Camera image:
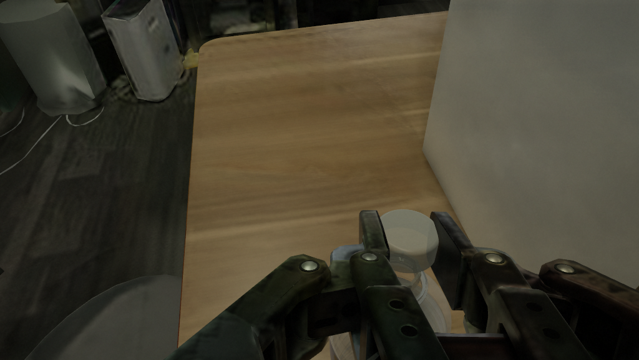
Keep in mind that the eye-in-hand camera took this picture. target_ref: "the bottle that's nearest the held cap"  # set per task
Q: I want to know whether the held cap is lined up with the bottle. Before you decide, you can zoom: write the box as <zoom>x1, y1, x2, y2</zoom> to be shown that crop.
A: <zoom>340, 220, 470, 350</zoom>
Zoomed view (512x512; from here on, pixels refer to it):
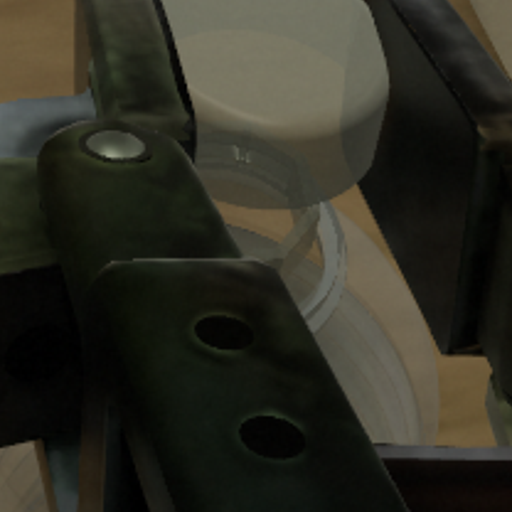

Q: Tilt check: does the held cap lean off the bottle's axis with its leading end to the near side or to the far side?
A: near side

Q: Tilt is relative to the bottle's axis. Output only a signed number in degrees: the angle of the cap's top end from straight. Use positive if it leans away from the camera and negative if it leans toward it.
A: 9
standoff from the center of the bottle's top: 23.8 mm
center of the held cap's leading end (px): [252, 114]

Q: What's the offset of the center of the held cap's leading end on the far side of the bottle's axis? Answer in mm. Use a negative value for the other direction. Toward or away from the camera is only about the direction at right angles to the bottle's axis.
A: -6.4

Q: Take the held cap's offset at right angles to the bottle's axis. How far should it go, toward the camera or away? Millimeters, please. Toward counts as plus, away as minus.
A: -6.4 mm
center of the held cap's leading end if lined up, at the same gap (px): [256, 64]
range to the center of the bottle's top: 19.3 cm
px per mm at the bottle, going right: 8.9
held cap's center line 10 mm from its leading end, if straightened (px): [264, 54]
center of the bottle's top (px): [232, 188]
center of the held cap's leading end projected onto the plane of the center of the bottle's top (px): [229, 236]
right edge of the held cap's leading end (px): [379, 141]
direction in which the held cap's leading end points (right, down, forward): [0.00, 0.80, 0.59]
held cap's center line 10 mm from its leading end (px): [265, 43]
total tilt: 9°
